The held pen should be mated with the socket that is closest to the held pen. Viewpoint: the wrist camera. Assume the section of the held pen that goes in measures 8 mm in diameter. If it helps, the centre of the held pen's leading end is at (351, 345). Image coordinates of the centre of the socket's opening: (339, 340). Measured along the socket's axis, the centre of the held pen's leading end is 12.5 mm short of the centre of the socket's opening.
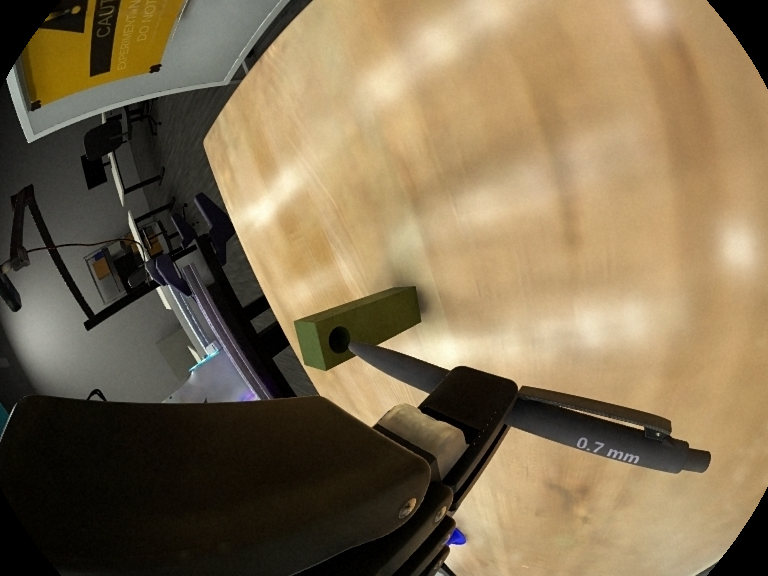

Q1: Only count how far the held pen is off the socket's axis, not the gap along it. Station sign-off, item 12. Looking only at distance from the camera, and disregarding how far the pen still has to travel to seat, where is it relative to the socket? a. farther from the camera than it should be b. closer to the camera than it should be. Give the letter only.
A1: b
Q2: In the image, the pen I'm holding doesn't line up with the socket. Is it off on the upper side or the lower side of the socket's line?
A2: lower
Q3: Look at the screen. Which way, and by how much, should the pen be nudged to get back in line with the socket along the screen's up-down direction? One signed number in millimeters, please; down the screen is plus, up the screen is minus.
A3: -1.7 mm
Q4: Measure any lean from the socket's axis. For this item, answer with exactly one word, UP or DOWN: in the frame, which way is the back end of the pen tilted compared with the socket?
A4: DOWN
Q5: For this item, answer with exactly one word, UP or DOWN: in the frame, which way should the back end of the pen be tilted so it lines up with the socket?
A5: UP
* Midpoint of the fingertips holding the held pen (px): (485, 390)
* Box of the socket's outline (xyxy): [328, 326, 350, 353]
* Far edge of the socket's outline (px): (350, 341)
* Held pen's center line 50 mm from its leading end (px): (450, 385)
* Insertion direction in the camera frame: [-0.73, 0.04, 0.68]
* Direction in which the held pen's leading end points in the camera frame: [-0.72, -0.14, 0.68]
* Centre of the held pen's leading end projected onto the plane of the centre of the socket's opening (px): (333, 342)
